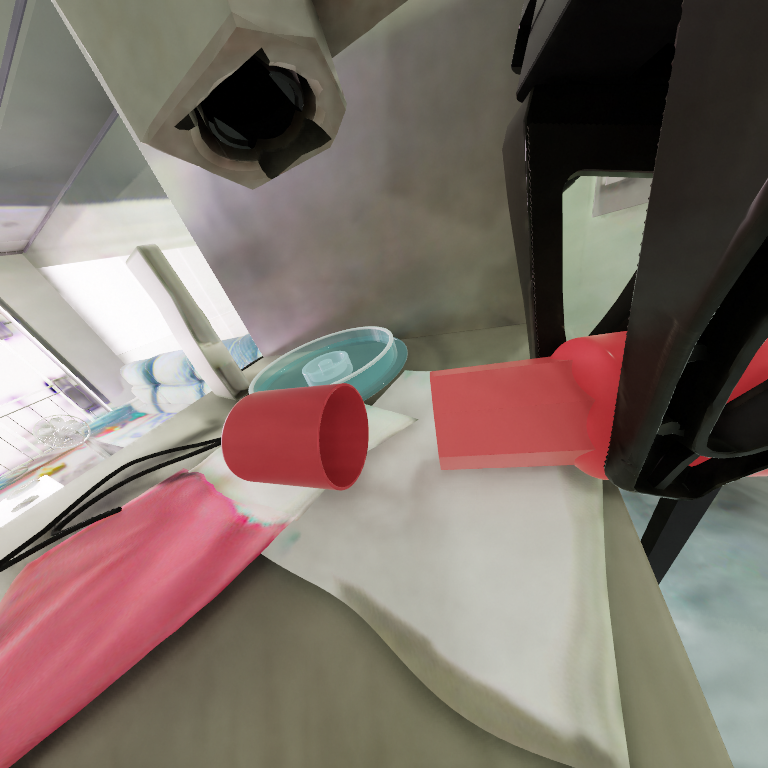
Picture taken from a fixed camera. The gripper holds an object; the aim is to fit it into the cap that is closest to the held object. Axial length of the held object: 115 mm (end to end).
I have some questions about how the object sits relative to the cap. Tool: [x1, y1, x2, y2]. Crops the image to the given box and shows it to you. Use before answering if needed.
[190, 190, 650, 650]
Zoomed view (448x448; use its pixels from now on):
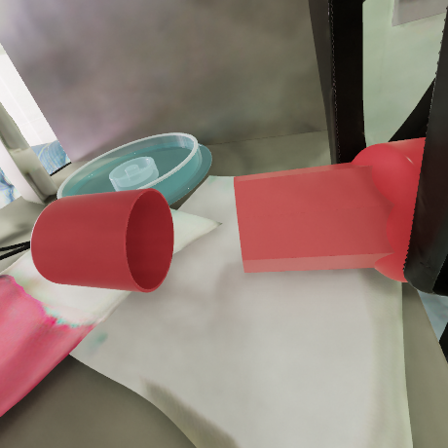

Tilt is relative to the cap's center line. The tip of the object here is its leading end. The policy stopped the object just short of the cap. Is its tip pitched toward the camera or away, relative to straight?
Its tip is pitched toward the camera.

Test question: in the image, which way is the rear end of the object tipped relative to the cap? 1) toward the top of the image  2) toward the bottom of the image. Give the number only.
1

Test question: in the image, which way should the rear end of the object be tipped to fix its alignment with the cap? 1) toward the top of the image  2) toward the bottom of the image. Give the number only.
2

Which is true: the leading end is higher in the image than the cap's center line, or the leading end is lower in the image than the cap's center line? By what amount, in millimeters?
higher, 4.4 mm

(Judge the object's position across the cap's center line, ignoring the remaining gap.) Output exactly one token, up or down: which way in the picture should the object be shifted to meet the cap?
down

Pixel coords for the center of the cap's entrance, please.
(154,238)

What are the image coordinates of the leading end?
(238,222)

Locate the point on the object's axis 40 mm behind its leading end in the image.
(392,209)

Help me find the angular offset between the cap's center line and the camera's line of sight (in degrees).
62 degrees

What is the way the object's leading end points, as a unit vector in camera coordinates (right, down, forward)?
[-0.97, 0.11, 0.21]

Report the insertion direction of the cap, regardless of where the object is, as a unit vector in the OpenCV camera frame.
[-0.94, 0.07, 0.33]

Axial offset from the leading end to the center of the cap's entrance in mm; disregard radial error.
28.4 mm

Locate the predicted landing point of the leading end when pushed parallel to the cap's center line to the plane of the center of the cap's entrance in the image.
(154,224)
